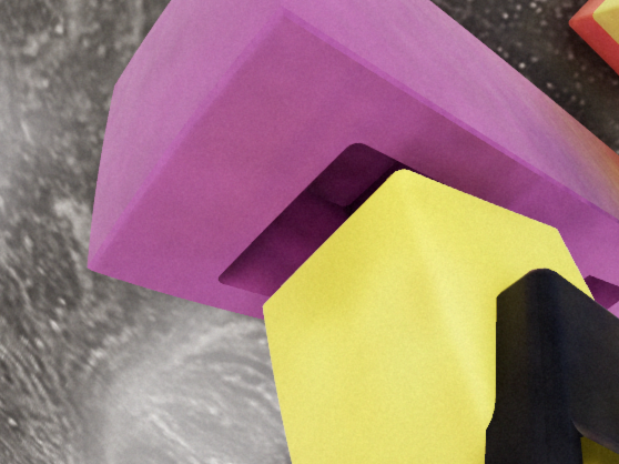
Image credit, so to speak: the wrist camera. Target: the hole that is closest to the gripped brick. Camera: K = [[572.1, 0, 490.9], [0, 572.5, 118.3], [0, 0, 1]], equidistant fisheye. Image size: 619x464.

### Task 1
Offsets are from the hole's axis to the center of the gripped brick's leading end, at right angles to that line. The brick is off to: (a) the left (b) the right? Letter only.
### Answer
b
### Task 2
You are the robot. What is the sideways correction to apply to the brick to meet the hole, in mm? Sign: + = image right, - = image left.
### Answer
-5.7 mm
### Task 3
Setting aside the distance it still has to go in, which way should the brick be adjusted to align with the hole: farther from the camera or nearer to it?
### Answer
Farther
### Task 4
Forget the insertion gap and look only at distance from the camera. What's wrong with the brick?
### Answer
Too close to the camera.
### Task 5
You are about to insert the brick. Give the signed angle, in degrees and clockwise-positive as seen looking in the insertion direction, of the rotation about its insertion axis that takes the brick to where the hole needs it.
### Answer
+3.8°
